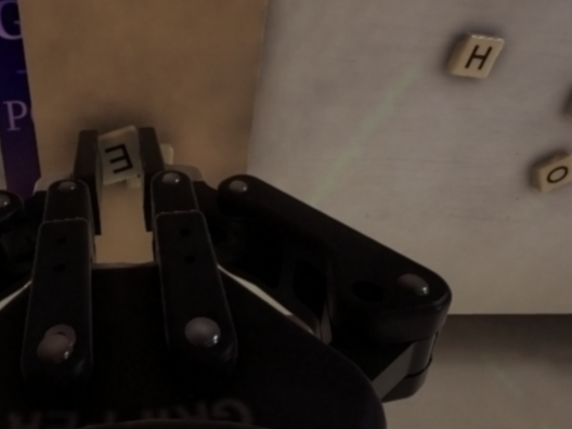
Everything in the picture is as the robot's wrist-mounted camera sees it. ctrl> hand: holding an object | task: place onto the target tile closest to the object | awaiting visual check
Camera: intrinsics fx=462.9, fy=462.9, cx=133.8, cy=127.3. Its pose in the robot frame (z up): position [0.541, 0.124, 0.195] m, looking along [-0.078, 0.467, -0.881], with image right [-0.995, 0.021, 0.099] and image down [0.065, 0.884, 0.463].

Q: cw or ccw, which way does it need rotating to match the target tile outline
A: cw
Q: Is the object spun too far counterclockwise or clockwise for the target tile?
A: Counterclockwise
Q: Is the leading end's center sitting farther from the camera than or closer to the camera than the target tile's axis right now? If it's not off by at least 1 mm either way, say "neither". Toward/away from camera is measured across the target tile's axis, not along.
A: closer
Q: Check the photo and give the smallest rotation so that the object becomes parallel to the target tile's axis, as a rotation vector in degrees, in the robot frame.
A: [-5, -2, 0]
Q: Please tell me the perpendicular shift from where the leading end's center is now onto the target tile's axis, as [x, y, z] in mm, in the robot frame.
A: [-13.1, 11.8, 0.0]
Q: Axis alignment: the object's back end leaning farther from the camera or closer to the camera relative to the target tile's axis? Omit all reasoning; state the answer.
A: closer
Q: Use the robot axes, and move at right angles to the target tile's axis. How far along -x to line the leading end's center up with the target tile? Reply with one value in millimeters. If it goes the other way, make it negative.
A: 13
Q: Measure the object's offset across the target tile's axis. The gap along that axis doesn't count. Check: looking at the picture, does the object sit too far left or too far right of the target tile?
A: Too far left
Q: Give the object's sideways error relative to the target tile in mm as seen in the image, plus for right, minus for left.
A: -11 mm
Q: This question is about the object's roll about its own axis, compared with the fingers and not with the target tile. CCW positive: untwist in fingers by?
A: -16°
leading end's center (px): (118, 152)
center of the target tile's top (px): (150, 168)
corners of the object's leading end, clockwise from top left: (86, 139), (134, 123), (149, 166), (103, 180)
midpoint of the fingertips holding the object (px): (117, 152)
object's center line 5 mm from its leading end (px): (118, 158)
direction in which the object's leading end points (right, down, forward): [-0.06, -0.38, 0.92]
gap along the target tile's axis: 5 mm
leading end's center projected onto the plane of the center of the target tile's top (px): (117, 146)
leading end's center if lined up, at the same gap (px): (151, 175)
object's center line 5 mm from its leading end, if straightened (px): (119, 159)
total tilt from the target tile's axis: 6°
